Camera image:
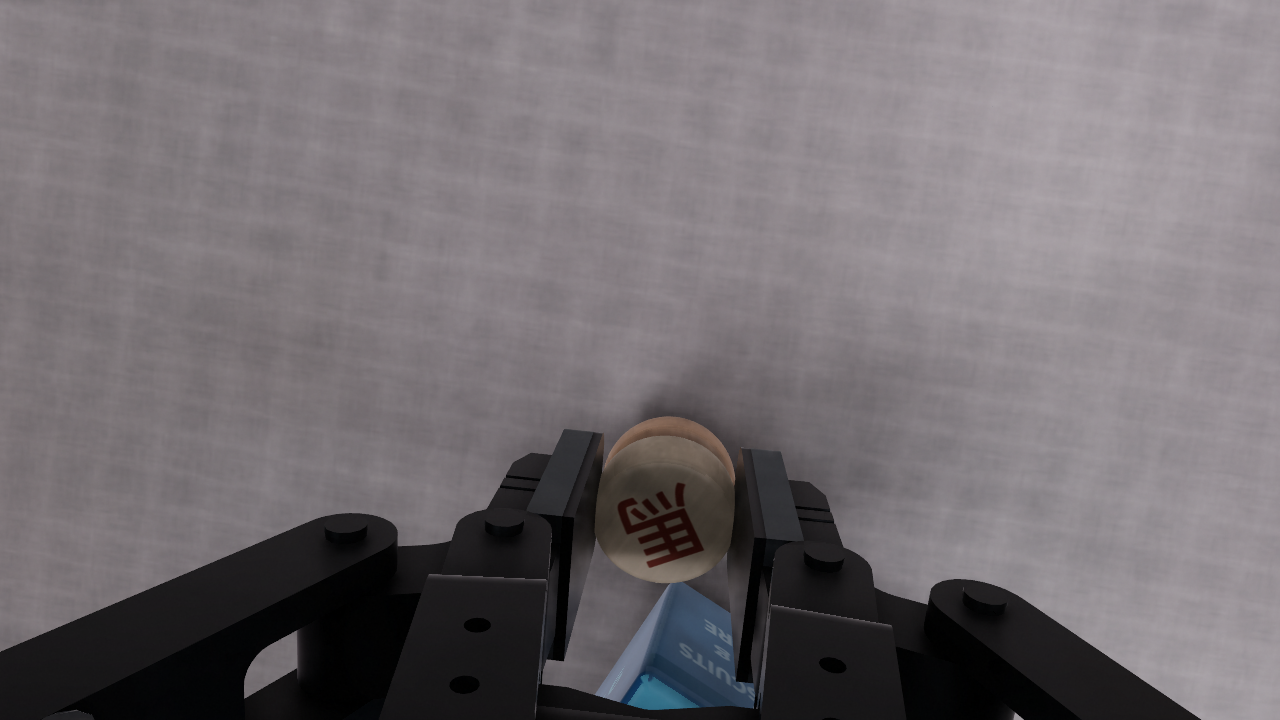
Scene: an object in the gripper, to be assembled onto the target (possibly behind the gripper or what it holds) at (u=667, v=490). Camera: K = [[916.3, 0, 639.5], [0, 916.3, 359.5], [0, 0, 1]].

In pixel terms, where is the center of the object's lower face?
[666, 494]

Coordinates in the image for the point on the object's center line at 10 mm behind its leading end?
[663, 523]

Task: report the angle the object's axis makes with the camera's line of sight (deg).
30

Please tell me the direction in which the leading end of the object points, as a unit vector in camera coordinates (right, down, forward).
[0.08, -0.36, 0.93]

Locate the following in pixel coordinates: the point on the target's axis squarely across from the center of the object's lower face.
[667, 497]

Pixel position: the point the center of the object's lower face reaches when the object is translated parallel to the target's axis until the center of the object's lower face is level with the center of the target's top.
[667, 487]

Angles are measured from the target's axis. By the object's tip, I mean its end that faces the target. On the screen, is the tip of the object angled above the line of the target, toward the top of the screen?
Yes

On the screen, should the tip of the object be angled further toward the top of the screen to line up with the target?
No

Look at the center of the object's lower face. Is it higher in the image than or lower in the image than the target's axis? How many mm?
1 mm higher

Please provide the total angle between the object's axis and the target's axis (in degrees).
15
